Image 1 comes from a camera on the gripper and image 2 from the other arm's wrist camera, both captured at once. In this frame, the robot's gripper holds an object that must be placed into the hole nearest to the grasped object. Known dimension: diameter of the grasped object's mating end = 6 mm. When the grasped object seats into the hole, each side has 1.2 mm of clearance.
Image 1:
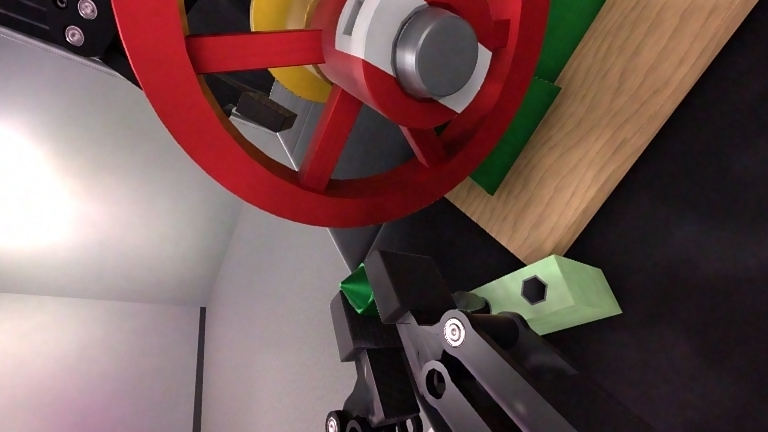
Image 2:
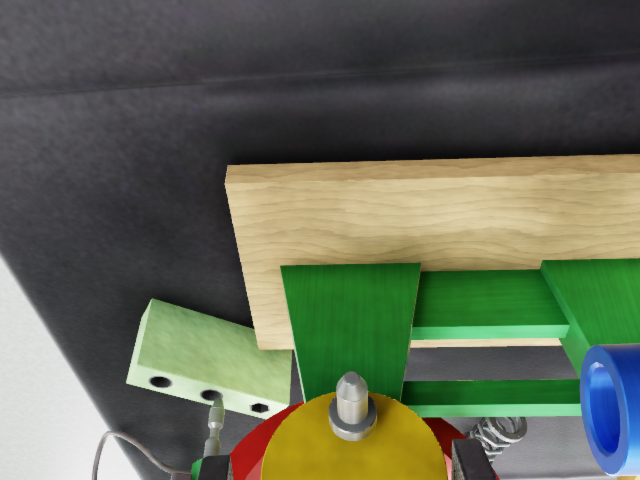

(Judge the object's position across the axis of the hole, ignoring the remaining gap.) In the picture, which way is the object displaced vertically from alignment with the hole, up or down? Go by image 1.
Up
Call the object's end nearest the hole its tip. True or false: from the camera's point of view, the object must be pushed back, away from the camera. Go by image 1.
True
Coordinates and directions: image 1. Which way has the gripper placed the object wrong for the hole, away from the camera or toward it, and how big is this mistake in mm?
Toward the camera, 2 mm.
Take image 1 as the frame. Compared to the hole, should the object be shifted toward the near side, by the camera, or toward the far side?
Toward the far side, 2 mm.
